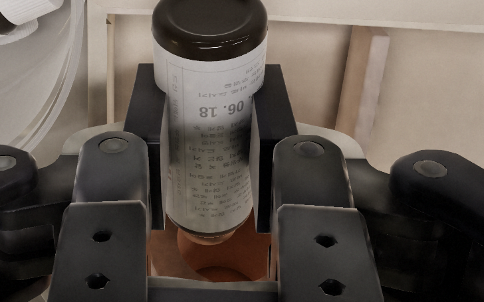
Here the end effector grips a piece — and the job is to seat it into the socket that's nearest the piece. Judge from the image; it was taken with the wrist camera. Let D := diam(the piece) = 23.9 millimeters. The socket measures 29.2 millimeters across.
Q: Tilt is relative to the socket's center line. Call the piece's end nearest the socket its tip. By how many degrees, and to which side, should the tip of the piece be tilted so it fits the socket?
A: 3° to the left

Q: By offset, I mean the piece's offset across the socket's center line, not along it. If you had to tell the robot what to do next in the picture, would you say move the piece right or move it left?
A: I'd say move it right.

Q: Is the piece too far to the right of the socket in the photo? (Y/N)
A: N
